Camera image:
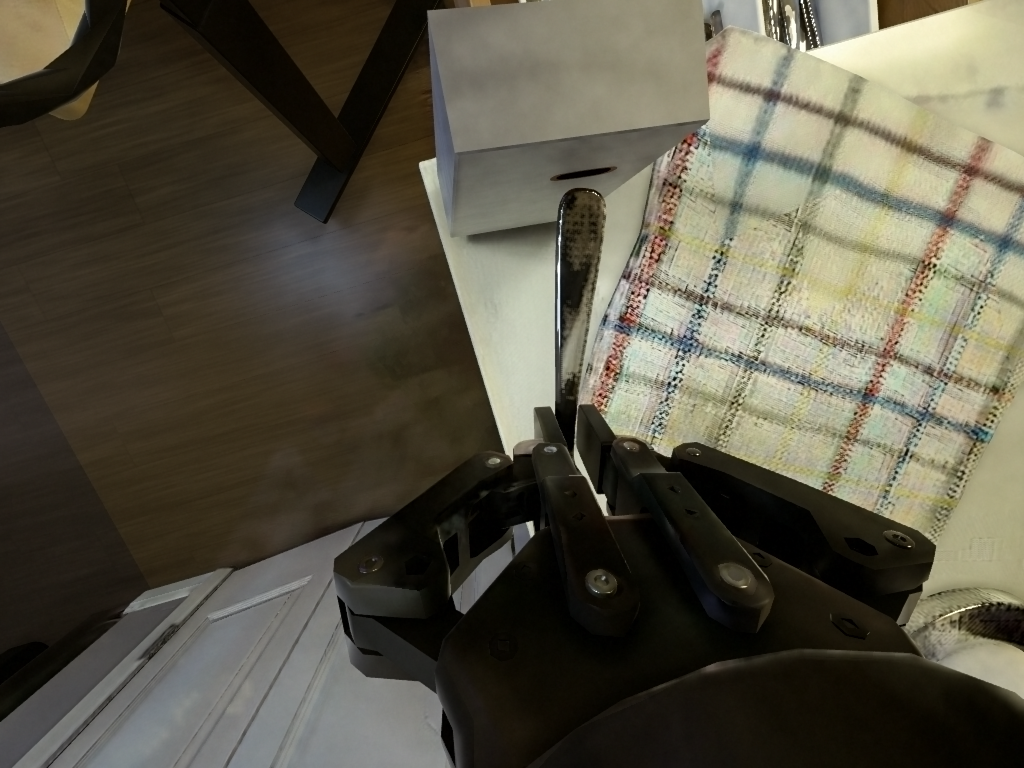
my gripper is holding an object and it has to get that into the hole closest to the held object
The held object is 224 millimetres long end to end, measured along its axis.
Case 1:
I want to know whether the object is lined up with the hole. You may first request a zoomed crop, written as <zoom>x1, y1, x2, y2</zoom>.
<zoom>440, 90, 730, 380</zoom>
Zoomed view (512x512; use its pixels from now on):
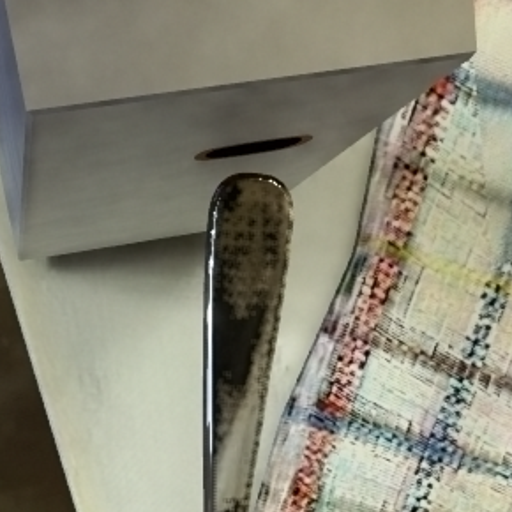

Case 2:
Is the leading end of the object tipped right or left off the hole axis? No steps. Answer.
Right

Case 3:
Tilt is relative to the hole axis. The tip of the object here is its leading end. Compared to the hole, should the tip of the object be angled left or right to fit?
Left.
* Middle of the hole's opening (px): (253, 148)
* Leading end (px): (255, 172)
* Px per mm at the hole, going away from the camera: 1.3
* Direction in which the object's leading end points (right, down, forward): [0.05, -0.96, -0.26]
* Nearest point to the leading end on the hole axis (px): (256, 170)
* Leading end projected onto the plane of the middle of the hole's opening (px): (252, 150)
